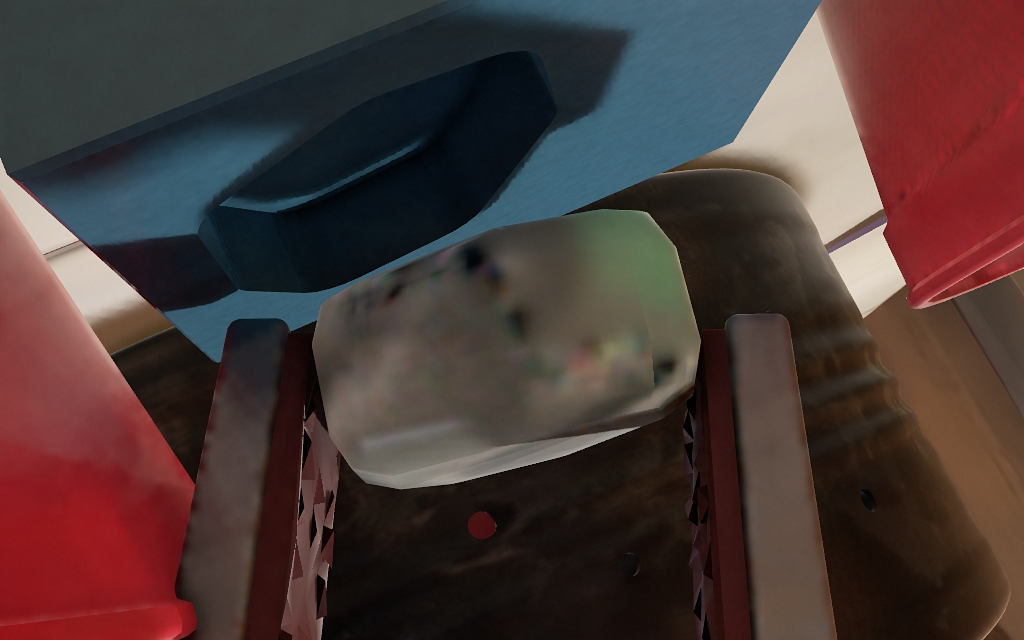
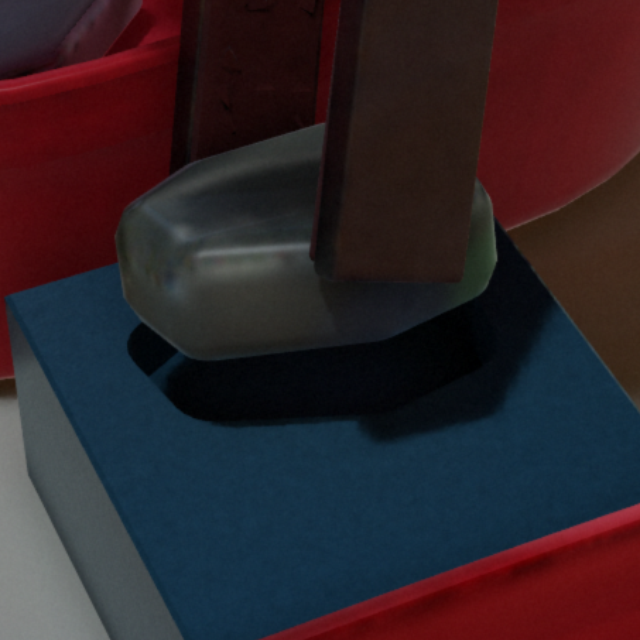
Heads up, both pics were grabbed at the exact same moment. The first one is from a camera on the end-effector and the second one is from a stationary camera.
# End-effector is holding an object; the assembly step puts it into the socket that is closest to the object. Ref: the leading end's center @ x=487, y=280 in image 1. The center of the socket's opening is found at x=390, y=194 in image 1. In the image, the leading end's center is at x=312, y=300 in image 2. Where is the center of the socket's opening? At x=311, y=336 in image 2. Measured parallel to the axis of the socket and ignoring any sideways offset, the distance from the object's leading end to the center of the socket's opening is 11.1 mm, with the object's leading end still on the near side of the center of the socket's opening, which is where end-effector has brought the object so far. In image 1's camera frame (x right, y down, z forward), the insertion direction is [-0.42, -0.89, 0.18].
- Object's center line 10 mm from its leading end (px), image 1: x=511, y=380
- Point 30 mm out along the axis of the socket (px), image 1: x=521, y=482
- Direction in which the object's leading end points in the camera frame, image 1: [-0.23, -0.96, 0.19]
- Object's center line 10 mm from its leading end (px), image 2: x=303, y=233
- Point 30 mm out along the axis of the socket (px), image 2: x=304, y=157
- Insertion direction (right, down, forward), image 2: [0.06, 0.75, 0.66]
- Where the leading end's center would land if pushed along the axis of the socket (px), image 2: x=315, y=364
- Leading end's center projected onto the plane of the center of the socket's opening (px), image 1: x=441, y=179
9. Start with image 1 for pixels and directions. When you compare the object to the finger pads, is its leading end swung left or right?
Left
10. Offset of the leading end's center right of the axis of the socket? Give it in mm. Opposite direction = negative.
5
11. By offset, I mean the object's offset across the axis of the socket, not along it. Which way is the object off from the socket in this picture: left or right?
right
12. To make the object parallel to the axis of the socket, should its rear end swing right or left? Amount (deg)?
11.5° right
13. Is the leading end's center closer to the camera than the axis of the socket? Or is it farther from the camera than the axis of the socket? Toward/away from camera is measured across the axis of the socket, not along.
Farther
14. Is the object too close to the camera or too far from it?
Too far
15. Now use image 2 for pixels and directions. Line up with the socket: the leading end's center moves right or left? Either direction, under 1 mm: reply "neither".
neither
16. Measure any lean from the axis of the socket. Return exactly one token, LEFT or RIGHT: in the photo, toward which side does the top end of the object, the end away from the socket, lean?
LEFT
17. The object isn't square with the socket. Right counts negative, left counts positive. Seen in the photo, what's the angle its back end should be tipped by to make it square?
-4.9°
